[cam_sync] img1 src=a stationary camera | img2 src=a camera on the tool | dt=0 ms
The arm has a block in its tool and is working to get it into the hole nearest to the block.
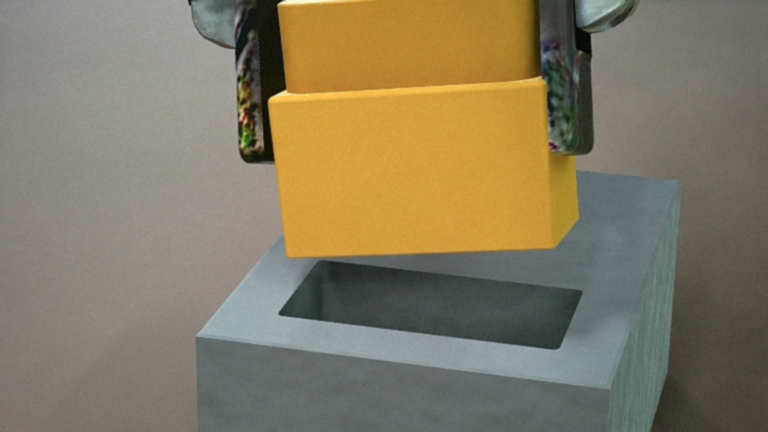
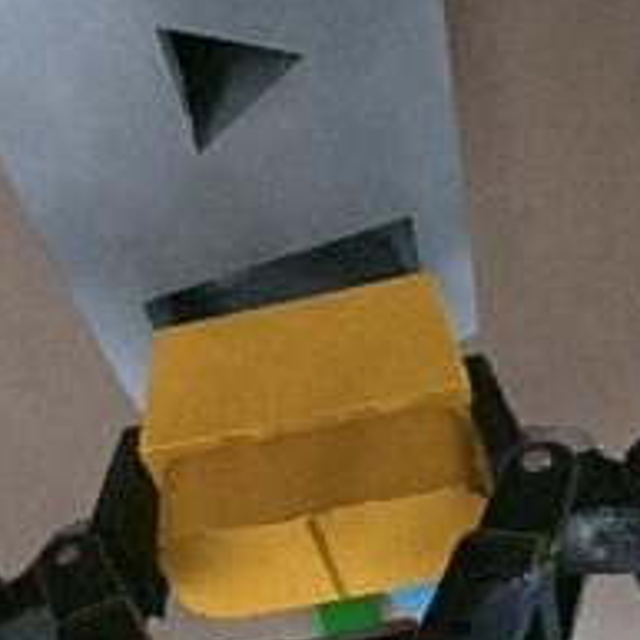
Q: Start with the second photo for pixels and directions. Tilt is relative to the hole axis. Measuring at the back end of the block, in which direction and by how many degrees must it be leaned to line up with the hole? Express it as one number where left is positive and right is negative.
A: -9°
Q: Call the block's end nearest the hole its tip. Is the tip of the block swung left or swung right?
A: It's swung right.
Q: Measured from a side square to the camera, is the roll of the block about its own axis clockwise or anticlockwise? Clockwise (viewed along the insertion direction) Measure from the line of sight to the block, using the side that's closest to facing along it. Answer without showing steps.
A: Anticlockwise
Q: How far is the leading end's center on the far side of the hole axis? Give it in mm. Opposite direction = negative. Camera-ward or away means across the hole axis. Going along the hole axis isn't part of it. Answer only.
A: -0.5
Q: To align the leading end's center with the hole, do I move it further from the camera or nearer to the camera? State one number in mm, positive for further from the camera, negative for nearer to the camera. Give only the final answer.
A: 0.5
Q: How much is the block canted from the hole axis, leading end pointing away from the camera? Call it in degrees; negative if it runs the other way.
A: 9
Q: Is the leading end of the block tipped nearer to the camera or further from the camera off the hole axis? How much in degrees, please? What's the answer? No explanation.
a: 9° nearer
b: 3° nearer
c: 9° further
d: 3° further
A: c
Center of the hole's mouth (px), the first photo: (432, 302)
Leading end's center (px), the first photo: (434, 238)
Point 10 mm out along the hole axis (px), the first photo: (433, 262)
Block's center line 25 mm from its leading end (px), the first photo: (424, 131)
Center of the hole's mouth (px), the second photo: (293, 309)
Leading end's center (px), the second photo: (307, 354)
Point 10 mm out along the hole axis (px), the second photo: (302, 338)
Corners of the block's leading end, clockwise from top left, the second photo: (154, 329), (432, 269), (451, 375), (199, 428)
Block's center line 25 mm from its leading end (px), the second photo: (315, 433)
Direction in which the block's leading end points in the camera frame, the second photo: [-0.16, -0.52, 0.84]
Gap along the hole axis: 15.8 mm
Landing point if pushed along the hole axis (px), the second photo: (292, 308)
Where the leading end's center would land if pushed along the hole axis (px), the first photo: (432, 301)
